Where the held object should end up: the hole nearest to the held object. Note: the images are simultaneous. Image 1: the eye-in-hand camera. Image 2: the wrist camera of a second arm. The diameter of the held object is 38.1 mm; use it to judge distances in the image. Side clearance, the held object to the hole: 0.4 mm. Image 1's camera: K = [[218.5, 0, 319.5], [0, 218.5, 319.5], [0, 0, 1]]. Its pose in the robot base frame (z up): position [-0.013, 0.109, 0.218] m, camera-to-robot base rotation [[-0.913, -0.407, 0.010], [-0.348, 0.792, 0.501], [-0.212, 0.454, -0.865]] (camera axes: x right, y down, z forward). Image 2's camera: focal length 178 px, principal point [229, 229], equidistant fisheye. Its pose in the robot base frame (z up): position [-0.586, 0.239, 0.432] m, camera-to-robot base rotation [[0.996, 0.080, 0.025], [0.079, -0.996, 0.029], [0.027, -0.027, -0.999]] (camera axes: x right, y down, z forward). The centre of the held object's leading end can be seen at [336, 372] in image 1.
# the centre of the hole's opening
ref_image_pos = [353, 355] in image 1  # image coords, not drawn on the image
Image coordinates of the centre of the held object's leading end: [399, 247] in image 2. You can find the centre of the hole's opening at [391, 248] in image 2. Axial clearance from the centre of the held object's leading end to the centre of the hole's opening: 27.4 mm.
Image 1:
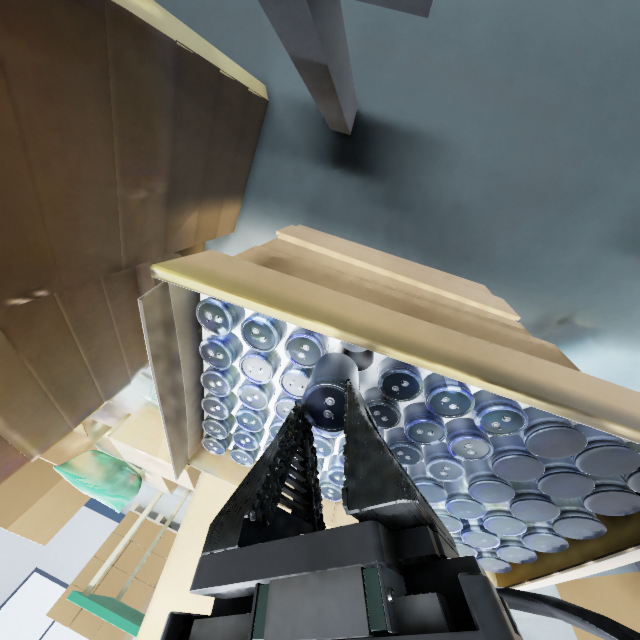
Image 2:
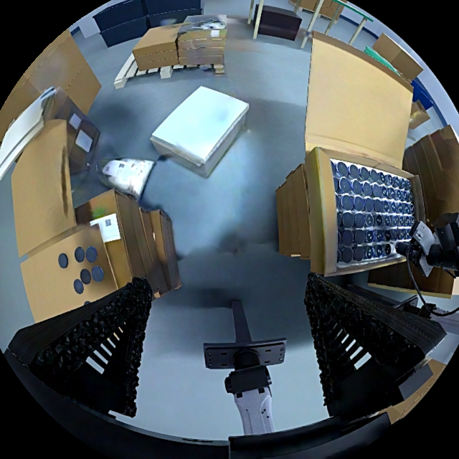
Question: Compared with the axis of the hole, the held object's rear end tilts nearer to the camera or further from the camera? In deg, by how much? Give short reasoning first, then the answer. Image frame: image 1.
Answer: If it were straight, the held object would be seen about 41° from end-on
It's seen about 29° from end-on
Its rear end leans 41 - 29 = 12° nearer to the camera, so its leading end points further from the camera
So: 12° nearer
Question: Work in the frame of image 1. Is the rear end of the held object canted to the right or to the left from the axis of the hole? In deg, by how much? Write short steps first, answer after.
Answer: Leading end at [336, 372]
50 mm back along its center line: [328, 408]
If it were straight, that would be at [325, 421]
The difference has a component of 1.7 px to the right
At about 1.51 px/mm, that's 1.7 / 1.51 = 1.1 mm
Its rear end leans asin(1.1 / 50) = 1° that way, so its leading end points to the left
So: 1° right
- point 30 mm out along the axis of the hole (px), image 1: [350, 376]
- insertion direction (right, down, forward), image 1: [0.21, -0.45, 0.87]
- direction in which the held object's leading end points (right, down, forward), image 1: [0.17, -0.25, 0.95]
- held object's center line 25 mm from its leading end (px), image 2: [405, 249]
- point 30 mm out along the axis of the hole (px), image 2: [397, 248]
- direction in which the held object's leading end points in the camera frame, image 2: [-0.05, -0.19, 0.98]
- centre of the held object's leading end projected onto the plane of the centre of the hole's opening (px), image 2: [393, 247]
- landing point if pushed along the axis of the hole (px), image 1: [340, 353]
